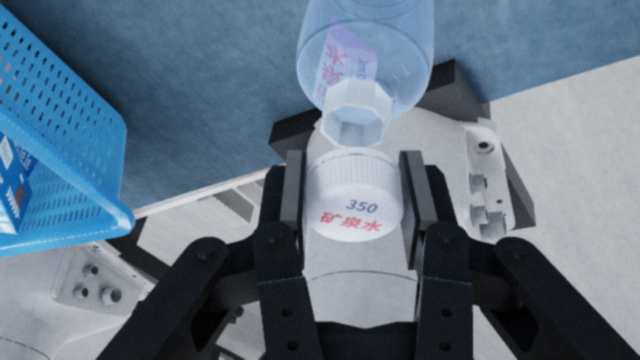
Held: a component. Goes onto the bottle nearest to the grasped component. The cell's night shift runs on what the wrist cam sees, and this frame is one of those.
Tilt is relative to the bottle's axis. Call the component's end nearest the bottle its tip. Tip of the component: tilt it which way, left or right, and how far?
8° to the right
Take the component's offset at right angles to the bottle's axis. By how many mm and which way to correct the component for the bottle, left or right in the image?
2.2 mm left
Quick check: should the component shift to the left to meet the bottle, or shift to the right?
It should shift to the left.
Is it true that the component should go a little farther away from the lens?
Yes
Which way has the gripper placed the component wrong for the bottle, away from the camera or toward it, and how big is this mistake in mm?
Toward the camera, 2.4 mm.
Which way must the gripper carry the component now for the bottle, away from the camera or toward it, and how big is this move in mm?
Away from the camera, 2.4 mm.
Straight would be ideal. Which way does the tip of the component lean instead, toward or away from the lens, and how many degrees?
Away from the lens, 3°
